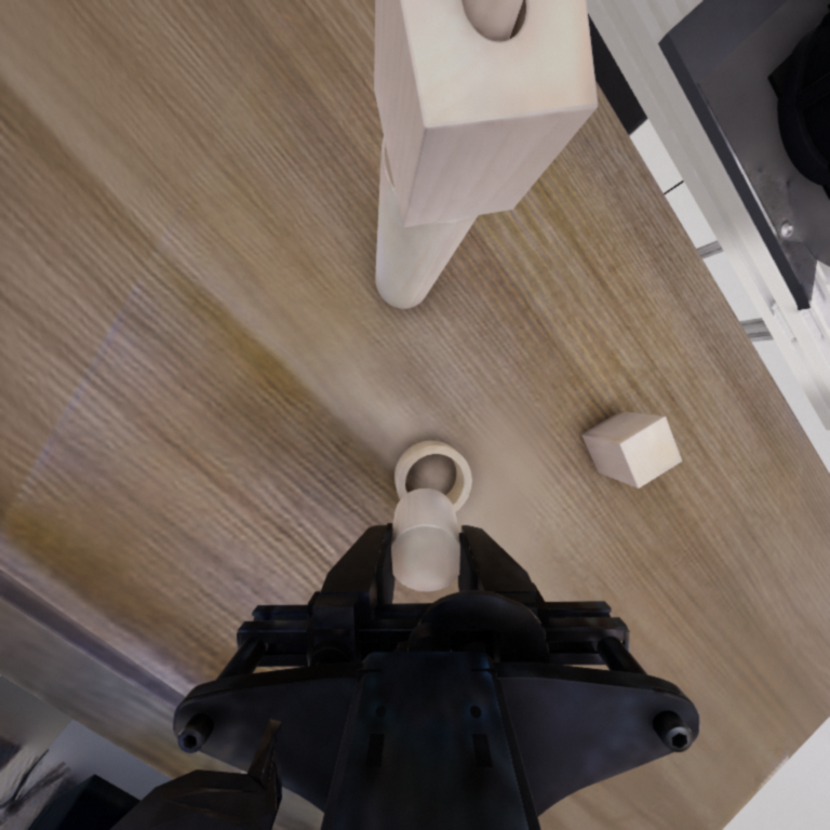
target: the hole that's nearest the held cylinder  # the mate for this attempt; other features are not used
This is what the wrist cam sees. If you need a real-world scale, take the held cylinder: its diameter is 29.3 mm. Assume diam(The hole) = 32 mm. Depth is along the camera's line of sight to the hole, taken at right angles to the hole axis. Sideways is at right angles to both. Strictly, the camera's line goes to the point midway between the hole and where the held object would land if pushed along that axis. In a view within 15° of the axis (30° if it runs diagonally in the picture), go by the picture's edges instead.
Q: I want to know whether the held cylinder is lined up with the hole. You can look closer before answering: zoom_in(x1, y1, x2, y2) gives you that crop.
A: zoom_in(310, 390, 500, 580)
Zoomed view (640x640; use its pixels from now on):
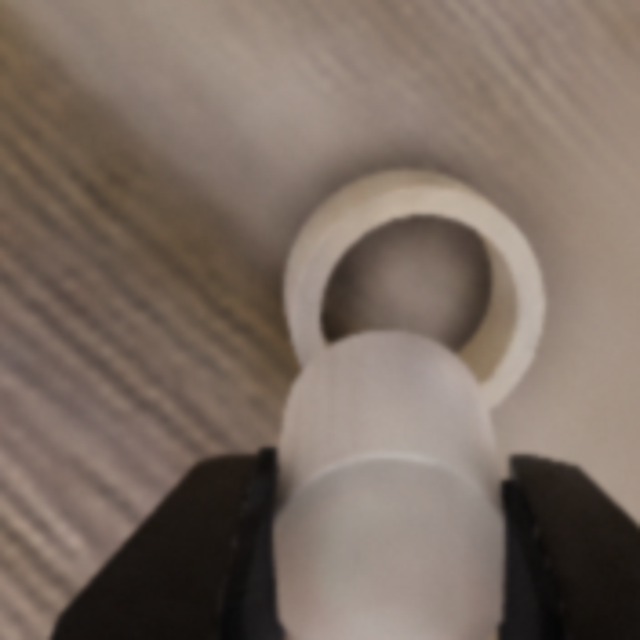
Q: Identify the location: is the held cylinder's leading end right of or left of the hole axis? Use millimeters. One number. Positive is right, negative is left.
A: -12.3
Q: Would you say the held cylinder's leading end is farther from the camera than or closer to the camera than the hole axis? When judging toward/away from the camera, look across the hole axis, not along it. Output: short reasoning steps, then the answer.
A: Leading end at (386, 424), hole at (420, 314)
Gap along the axis ≈ 17.6 mm
Pushed straight in, it lands at (366, 375)
Its miss has a component of 27.2 px farther from the camera
Scale that way ≈ 5.86 px/mm
Offset = 27.2 / 5.86 = 4.6 mm
=> farther
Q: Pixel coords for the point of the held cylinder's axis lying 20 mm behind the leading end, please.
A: (388, 511)
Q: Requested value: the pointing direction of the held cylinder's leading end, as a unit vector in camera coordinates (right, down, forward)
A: [0.02, -0.20, 0.98]
